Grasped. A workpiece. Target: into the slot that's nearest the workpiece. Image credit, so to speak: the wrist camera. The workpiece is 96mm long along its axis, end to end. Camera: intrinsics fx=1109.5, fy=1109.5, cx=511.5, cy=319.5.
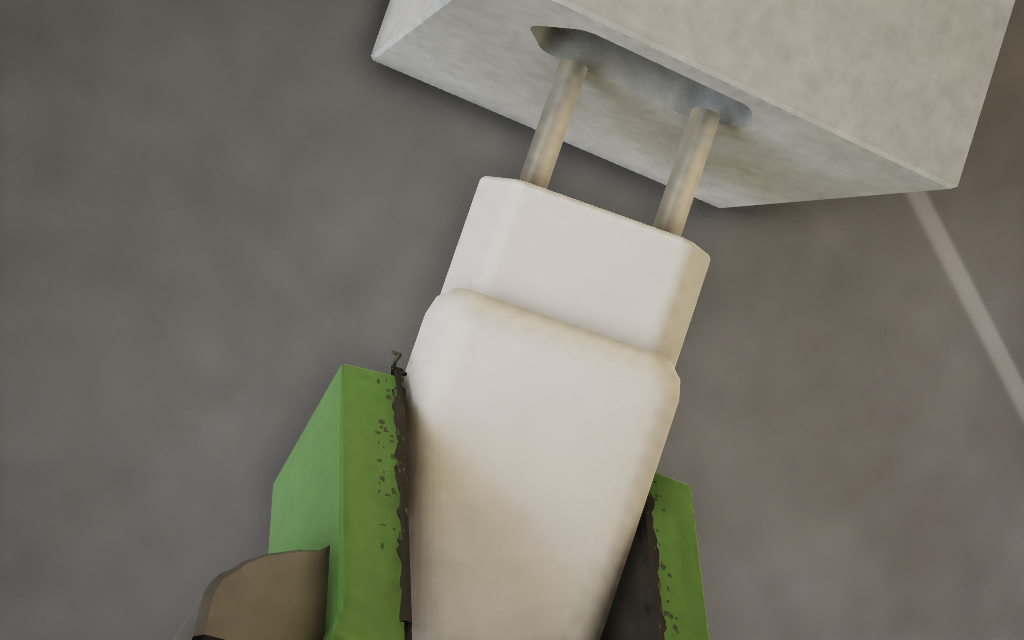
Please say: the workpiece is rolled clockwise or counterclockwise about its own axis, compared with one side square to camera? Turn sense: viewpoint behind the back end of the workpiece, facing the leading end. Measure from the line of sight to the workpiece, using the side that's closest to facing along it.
Clockwise
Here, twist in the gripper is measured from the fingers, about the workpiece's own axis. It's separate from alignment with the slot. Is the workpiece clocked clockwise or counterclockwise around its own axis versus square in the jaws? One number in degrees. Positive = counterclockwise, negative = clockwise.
16
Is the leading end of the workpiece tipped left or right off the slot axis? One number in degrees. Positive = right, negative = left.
0
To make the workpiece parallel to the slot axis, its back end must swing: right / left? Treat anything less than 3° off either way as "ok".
ok
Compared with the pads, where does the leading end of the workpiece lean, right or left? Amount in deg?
1° left
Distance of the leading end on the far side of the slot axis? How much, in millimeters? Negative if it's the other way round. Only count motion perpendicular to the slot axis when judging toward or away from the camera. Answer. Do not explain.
3.5
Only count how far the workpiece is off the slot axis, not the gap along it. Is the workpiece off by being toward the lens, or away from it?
Away from the lens, 3.5 mm.
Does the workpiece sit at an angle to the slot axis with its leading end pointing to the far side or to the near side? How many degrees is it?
0°
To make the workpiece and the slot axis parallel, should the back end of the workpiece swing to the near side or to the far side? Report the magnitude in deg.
0°
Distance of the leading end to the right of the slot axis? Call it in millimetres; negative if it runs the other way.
-0.1
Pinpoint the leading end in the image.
(640, 88)
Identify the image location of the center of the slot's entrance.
(644, 78)
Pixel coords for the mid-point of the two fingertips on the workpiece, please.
(492, 465)
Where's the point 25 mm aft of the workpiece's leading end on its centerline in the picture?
(578, 271)
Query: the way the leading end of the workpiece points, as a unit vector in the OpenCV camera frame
[0.32, -0.94, 0.06]
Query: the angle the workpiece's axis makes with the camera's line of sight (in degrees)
73
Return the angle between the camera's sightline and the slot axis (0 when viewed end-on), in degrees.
73
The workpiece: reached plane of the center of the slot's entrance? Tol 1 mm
Yes
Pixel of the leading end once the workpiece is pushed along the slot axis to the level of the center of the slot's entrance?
(641, 86)
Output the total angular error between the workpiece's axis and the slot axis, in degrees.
0
